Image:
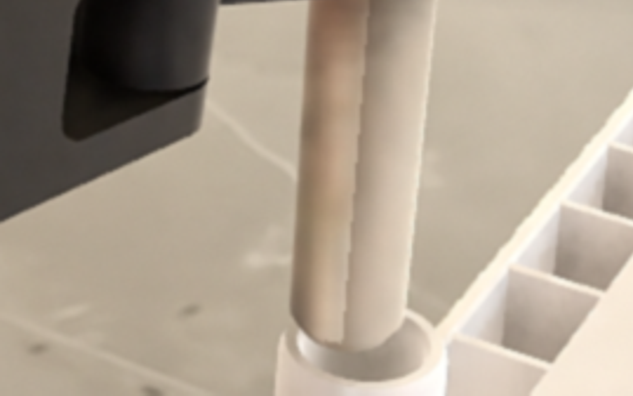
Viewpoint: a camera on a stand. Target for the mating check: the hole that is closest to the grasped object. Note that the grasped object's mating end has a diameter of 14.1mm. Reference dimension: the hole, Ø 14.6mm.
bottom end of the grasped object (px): [343, 327]
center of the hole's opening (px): [364, 342]
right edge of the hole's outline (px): [428, 348]
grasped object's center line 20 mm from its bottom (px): [355, 181]
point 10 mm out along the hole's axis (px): [370, 271]
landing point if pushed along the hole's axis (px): [341, 349]
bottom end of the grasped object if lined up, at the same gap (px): [366, 320]
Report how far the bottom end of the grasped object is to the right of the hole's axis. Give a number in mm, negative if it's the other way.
-2.6
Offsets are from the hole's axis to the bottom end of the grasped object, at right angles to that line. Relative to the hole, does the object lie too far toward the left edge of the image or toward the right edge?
It lies too far toward the left edge.
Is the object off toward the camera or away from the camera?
toward the camera
